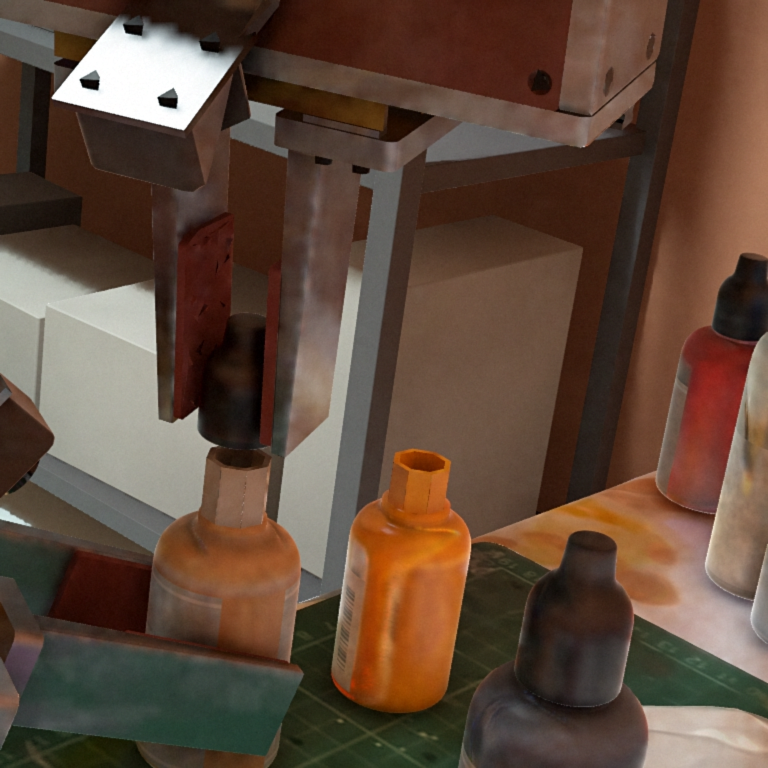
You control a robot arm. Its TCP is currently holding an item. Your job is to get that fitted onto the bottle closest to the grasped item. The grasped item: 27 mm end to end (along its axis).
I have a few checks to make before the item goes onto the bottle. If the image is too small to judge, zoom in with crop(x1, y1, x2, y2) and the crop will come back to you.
crop(120, 210, 390, 480)
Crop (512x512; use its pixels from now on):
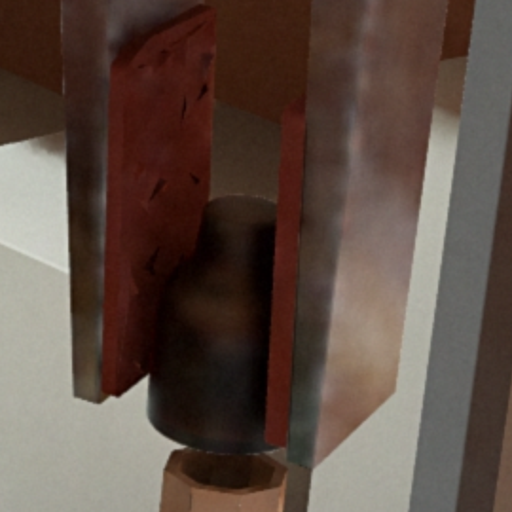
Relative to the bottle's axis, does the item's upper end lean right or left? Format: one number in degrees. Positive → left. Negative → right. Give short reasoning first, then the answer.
Leading end at (227, 419)
20 mm back along its center line: (240, 265)
If it were straight, that would be at (244, 262)
The difference has a component of 3.8 px left
At about 8.63 px/mm, that's 3.8 / 8.63 = 0.4 mm
Its upper end leans asin(0.4 / 20) = 1° that way, so its leading end points right
=> 1
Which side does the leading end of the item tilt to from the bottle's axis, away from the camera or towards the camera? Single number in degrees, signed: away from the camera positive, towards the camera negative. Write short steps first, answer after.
Leading end at (227, 419)
20 mm back along its center line: (240, 265)
If it were straight, that would be at (244, 262)
The difference has a component of 3.2 px towards the camera
At about 3.04 px/mm, that's 3.2 / 3.04 = 1.1 mm
Its upper end leans asin(1.1 / 20) = 3° that way, so its leading end points away from the camera
=> 3
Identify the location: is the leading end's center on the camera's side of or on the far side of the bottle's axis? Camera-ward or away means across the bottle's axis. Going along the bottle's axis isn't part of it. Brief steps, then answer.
Leading end at (227, 419), bottle at (225, 468)
Gap along the axis ≈ 4.9 mm
Pushed straight on, it lands at (223, 457)
Its miss has a component of 10.7 px away from the camera
Scale that way ≈ 3.45 px/mm
Offset = 10.7 / 3.45 = 3.1 mm
=> Far side
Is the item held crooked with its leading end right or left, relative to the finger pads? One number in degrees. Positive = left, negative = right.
0
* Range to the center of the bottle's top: 39.5 cm
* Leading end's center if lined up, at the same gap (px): (230, 430)
